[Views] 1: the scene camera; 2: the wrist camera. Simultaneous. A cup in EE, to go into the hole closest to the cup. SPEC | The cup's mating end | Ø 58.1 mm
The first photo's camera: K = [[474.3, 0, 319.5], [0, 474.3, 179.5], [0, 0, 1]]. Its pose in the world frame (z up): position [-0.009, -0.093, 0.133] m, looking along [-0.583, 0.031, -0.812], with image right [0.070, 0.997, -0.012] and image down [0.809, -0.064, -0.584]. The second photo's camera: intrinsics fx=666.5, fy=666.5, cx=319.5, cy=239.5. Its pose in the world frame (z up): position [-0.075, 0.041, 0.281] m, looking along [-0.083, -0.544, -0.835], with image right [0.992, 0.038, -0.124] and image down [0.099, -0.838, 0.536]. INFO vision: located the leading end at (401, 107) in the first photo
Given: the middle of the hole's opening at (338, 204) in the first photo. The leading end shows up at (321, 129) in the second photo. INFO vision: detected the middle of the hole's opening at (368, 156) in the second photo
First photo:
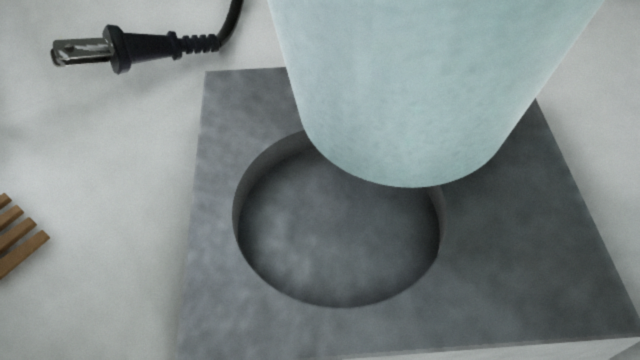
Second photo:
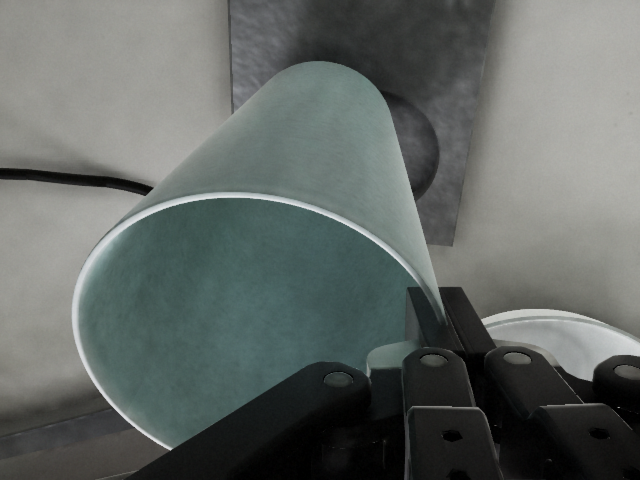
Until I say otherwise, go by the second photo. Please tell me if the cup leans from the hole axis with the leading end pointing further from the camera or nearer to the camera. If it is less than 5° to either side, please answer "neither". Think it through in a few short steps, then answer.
If it were straight, the cup would be seen about 24° from end-on
It's seen about 25° from end-on
Its tail end leans 25 - 24 = 1° further from the camera, so its leading end points nearer to the camera
Final answer: neither
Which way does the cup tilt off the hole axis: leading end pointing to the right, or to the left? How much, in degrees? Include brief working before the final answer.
Leading end at (321, 129)
50 mm back along its center line: (304, 191)
If it were straight, that would be at (303, 189)
The difference has a component of 1.5 px to the right
At about 3.02 px/mm, that's 1.5 / 3.02 = 0.5 mm
Its tail end leans asin(0.5 / 50) = 1° that way, so its leading end points to the left
Final answer: left, 1°
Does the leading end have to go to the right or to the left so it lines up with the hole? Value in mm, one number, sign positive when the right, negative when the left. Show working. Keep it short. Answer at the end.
Leading end at (321, 129), hole at (368, 156)
Gap along the axis ≈ 18.1 mm
Pushed straight in, it lands at (326, 112)
Its miss has a component of 50.3 px to the left
Scale that way ≈ 2.37 px/mm
Offset = 50.3 / 2.37 = 21.2 mm
Final answer: 21.2
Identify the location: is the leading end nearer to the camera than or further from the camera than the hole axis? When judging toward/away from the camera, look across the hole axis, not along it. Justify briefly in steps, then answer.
The second photo: leading end at (321, 129), hole at (368, 156)
The first photo: leading end at (401, 107), hole at (338, 204)
Let g be the gap along the axis, d the offset away from the second photo's camera, and s the offset to the right in the second photo
s ≈ -21.2 mm
In the second photo it looks -8.0 mm out along the axis: 0.43 g + 0.9 d + 0.08 s = -8.0
In the first photo it looks 27.5 mm out along the axis: 0.54 g + 0.01 d - 0.84 s = 27.5
Solving: g = 18.2 mm, d = -15.7 mm
Final answer: nearer
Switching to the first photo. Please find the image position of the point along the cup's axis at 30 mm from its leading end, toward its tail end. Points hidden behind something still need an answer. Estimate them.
(417, 12)
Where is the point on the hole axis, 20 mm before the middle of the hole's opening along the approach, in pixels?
(340, 160)
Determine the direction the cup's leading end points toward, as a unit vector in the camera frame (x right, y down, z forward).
[0.02, 0.58, 0.82]
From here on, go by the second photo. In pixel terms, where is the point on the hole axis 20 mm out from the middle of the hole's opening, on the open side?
(365, 178)
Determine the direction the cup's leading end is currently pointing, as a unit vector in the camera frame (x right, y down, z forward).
[0.12, -0.55, 0.83]
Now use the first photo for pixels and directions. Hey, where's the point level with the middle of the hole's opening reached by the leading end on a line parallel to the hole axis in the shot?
(393, 148)
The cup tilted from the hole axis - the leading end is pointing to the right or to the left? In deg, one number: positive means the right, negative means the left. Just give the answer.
1
